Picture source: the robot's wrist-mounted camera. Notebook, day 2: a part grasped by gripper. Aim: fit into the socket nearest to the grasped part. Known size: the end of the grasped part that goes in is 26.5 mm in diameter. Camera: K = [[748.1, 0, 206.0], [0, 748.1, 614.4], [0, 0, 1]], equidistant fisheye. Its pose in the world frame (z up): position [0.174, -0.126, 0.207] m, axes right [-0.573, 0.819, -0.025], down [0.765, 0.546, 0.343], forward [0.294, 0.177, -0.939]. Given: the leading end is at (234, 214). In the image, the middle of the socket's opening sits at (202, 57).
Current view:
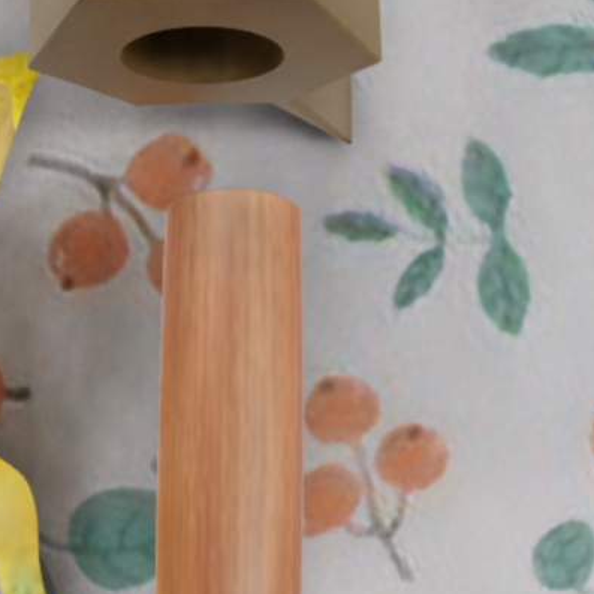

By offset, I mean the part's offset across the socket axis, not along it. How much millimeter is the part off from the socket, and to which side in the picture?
6.1 mm to the right
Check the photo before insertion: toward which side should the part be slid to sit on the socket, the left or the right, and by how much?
The left, 6.1 mm
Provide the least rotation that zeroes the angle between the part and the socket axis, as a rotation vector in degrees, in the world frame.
[-7, 10, 0]
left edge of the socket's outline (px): (120, 60)
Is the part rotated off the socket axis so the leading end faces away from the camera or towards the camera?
away
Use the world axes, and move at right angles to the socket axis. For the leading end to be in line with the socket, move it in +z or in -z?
+z
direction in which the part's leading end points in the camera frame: [0.01, -0.99, -0.14]
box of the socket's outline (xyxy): [120, 26, 284, 83]
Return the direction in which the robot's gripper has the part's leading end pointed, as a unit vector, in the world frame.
[-0.81, -0.56, -0.21]
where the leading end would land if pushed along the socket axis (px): (233, 62)
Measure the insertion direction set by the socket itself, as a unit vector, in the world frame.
[-0.82, -0.57, 0.00]
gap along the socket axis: 32.9 mm
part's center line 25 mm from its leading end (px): (233, 335)
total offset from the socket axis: 6.6 mm
